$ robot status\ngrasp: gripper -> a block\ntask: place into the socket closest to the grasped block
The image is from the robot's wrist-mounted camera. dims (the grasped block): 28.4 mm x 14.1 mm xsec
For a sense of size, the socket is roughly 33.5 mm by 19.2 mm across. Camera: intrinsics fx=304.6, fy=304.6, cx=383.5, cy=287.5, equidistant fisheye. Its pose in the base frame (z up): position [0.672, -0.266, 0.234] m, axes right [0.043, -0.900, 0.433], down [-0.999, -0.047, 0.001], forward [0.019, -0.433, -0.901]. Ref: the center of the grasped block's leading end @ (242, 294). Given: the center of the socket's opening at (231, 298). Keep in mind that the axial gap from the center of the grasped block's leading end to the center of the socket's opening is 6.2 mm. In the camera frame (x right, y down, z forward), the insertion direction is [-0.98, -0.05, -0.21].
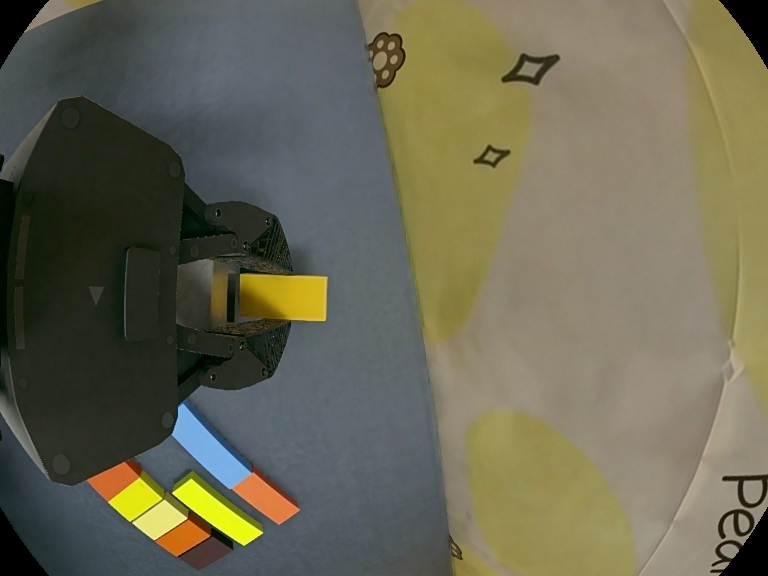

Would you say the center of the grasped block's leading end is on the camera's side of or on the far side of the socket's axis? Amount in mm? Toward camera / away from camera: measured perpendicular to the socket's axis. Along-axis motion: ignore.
Can't tell exactly from this view: probably between 2.0 mm to the camera's side and 9.0 mm to the far side. A closer look or another angle would help.
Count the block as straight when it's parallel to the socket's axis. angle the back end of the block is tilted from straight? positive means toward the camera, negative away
+4.1°
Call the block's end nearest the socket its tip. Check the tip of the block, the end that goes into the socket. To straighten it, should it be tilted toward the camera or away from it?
Toward the camera
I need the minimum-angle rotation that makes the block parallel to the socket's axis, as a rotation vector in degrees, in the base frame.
[4, 0, -1]
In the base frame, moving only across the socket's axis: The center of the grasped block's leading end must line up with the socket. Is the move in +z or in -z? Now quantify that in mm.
Can't tell exactly from this view: somewhere between 4.0 mm +z and 15.0 mm +z. A closer look or another angle would help.
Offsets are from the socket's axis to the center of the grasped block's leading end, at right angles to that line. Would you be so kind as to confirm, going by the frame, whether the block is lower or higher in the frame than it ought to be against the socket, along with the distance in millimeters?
Higher, 3.0 mm
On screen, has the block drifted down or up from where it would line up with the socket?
Up
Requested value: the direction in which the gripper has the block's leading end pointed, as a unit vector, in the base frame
[-0.01, 0.95, -0.30]
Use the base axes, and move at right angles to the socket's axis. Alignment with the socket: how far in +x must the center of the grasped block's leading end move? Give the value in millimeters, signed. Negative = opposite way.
-2.8
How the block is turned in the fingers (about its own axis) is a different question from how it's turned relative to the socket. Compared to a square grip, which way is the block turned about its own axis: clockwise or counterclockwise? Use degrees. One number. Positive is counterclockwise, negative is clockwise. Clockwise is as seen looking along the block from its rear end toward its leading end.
5.3
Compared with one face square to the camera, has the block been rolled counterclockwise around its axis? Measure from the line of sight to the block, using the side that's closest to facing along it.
Yes
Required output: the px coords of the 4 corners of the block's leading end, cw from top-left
(239, 273), (245, 273), (245, 314), (239, 317)
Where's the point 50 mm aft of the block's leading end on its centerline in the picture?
(315, 297)
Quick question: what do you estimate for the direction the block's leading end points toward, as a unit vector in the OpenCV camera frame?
[-0.99, -0.04, -0.14]
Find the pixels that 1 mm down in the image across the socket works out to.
1.5
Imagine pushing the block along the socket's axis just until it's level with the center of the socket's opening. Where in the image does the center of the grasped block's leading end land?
(233, 294)
